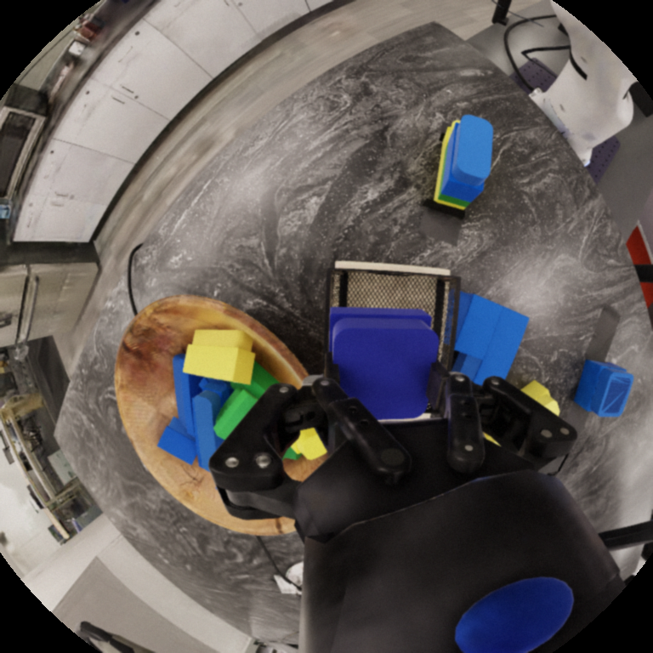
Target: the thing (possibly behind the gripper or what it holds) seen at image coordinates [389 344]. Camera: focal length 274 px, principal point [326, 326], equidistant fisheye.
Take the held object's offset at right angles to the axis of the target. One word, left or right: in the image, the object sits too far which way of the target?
left
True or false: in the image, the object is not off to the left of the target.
False
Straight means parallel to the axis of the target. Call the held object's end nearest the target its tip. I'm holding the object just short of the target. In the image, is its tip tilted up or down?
Up
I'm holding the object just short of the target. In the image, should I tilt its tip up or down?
Down
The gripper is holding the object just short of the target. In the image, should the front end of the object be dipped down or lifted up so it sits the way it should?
down
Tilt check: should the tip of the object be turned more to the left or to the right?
right
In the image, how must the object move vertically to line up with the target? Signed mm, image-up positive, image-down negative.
+2.8 mm
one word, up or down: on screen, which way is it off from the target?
down
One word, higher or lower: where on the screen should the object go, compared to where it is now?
higher
